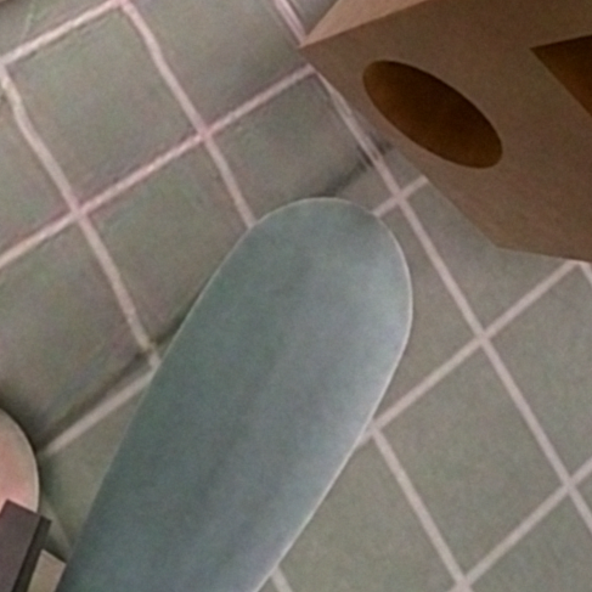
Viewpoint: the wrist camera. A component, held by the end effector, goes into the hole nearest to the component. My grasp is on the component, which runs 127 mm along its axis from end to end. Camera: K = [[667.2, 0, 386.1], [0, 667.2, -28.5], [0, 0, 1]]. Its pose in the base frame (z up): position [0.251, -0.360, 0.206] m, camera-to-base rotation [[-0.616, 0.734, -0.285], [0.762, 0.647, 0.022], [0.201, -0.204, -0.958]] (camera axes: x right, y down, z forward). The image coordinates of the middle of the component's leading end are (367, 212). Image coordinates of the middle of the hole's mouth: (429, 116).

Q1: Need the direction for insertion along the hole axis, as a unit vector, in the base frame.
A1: [-0.97, 0.00, -0.25]
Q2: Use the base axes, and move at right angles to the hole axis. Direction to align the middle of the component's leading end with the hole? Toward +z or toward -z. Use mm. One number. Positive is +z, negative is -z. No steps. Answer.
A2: -6.6
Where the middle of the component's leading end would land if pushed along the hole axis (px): (438, 104)
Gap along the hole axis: 23.7 mm
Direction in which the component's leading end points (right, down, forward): [0.50, -0.70, 0.51]
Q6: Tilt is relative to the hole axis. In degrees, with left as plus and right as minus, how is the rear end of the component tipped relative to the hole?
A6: -3°
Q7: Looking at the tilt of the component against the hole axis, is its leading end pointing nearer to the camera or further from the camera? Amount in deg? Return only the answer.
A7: 1° nearer
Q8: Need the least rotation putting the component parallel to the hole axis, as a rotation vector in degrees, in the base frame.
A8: [1, 0, -3]
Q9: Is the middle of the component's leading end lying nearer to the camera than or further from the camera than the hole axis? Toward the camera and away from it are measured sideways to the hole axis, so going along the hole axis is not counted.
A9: Nearer
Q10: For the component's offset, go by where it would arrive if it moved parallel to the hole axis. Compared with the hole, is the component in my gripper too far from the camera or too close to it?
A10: It's too close to the camera.
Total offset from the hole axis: 6.9 mm
